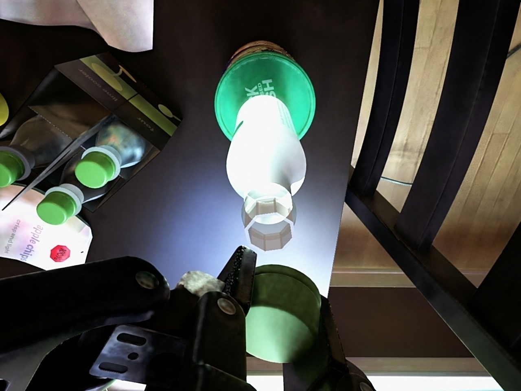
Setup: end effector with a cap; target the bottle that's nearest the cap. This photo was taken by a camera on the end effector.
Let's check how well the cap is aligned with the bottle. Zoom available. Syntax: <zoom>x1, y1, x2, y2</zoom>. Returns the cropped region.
<zoom>180, 150, 400, 370</zoom>
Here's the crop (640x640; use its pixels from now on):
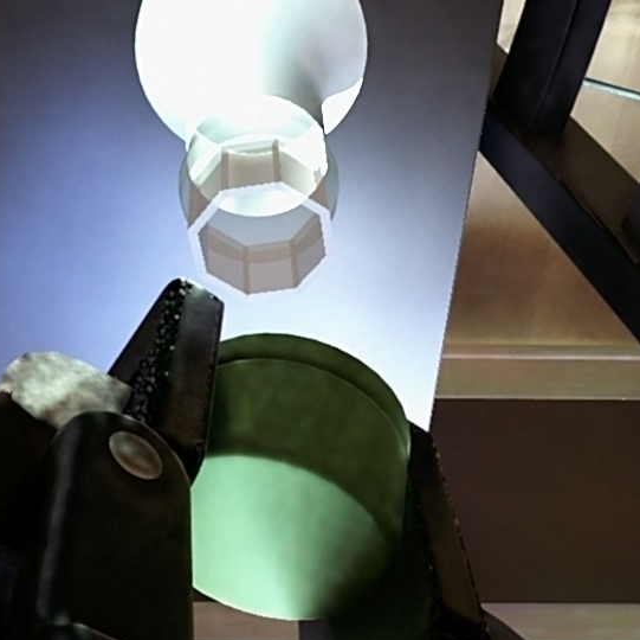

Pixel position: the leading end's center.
(290, 421)

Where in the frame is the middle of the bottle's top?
(262, 244)

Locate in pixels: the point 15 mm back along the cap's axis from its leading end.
(265, 532)

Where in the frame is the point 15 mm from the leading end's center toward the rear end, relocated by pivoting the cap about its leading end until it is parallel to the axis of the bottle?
(299, 534)

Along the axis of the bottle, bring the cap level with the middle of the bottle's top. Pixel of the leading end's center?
(276, 246)

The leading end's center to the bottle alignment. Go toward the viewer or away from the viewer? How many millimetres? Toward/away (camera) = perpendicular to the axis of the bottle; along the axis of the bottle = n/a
toward, 0.6 mm

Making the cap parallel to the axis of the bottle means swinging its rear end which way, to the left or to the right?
right

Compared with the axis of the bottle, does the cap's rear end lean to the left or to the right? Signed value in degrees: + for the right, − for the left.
-13
